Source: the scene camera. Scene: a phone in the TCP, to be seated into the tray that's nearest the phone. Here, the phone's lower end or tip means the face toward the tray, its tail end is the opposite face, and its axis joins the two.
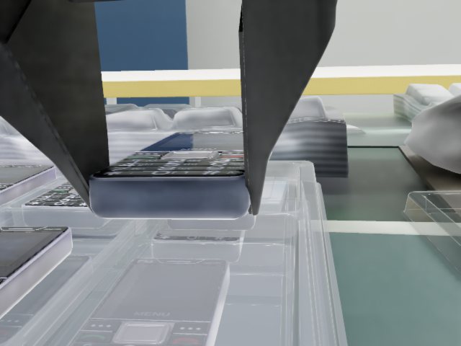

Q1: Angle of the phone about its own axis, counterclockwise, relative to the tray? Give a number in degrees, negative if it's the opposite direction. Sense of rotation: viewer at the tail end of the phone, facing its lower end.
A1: -1
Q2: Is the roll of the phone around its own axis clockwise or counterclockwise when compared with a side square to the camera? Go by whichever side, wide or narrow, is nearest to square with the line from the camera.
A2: Clockwise
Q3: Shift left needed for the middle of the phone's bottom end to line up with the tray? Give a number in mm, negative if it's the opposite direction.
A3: 2.9
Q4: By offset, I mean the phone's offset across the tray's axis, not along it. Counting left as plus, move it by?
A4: 2.9 mm
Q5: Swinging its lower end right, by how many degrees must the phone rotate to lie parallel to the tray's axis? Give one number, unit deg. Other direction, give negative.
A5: 0
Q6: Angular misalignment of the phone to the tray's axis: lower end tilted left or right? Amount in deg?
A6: 0°
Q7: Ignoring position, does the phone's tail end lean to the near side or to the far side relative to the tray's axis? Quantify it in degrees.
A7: 1° to the far side
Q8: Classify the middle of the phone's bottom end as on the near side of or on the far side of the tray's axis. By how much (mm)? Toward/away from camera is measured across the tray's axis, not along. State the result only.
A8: 12.5 mm to the far side
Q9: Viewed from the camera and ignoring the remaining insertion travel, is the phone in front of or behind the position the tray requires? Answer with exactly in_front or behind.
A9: behind
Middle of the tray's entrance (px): (197, 263)
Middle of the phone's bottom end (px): (202, 182)
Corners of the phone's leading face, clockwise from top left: (90, 221), (177, 159), (270, 158), (245, 222)
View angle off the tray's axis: 69°
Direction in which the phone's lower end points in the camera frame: [0.03, 0.98, 0.19]
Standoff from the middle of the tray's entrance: 30.3 mm
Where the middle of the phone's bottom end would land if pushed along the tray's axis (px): (204, 252)
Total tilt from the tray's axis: 1°
